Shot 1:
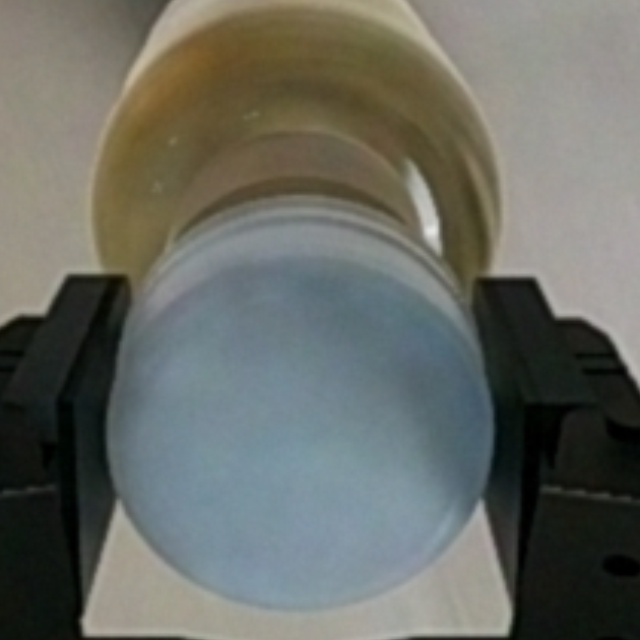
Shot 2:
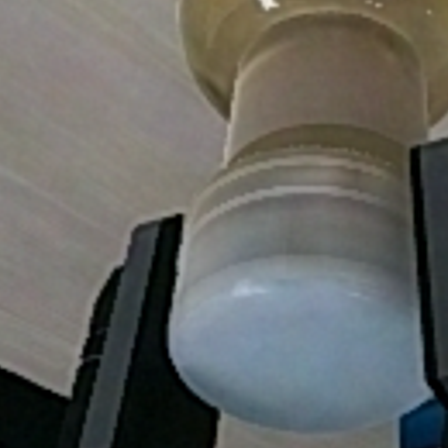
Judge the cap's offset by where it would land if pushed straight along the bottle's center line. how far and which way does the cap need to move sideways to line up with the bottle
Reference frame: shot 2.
1 mm right
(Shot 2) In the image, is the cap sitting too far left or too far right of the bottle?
Left
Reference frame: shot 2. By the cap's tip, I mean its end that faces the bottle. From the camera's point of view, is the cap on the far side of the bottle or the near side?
The near side
